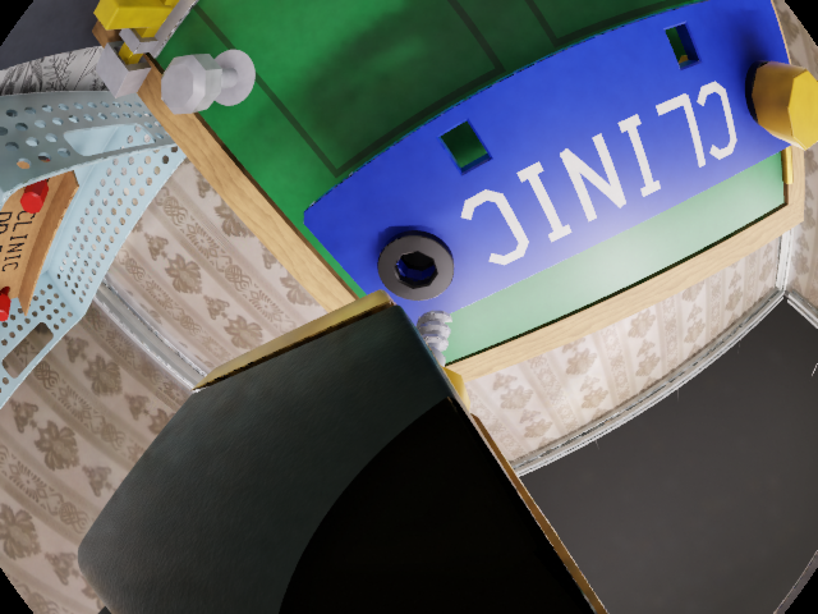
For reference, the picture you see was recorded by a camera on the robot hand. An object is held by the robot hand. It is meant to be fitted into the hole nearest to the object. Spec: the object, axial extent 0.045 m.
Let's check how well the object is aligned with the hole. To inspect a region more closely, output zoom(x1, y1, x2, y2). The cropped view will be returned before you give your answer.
zoom(350, 200, 510, 360)
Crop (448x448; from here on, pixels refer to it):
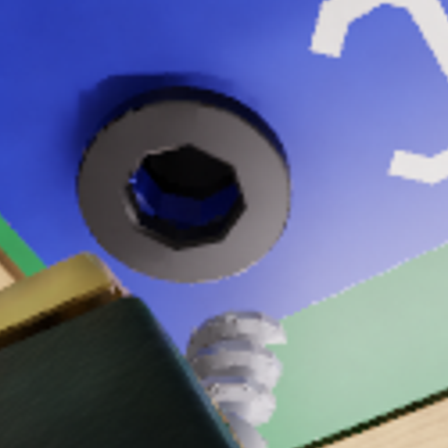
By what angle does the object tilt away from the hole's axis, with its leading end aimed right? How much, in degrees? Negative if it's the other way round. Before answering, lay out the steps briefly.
Leading end at (240, 330)
10 mm back along its center line: (225, 393)
If it were straight, that would be at (236, 394)
The difference has a component of 11.2 px left
At about 9.96 px/mm, that's 11.2 / 9.96 = 1.1 mm
Its tail end leans asin(1.1 / 10) = 6° that way, so its leading end points right
So: 6
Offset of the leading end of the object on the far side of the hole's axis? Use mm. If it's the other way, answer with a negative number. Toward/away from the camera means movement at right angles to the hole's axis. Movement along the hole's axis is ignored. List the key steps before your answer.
Leading end at (240, 330), hole at (182, 198)
Gap along the axis ≈ 9.7 mm
Pushed straight in, it lands at (242, 276)
Its miss has a component of 71.3 px away from the camera
Scale that way ≈ 7.25 px/mm
Offset = 71.3 / 7.25 = 9.8 mm
So: 9.8
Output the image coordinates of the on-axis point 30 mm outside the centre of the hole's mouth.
(153, 387)
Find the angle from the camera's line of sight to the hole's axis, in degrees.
33°
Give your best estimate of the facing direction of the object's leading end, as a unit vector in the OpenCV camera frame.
[0.21, -0.61, 0.77]
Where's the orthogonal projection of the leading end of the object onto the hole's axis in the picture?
(175, 249)
